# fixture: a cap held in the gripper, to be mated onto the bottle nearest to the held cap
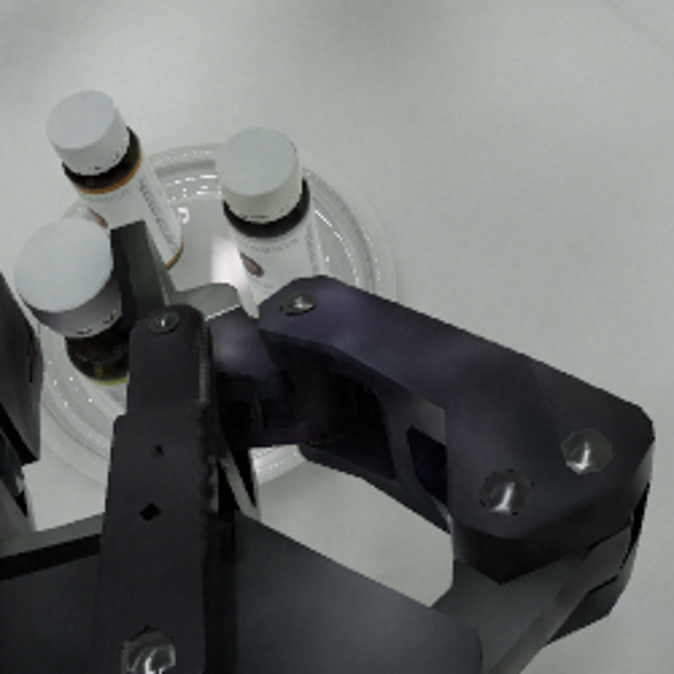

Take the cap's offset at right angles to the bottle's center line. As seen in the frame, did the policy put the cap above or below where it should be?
Below

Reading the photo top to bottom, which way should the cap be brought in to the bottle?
Toward the top

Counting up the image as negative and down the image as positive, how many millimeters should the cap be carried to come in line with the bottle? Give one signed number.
-7 mm

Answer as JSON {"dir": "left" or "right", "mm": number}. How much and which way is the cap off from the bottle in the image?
{"dir": "right", "mm": 7}
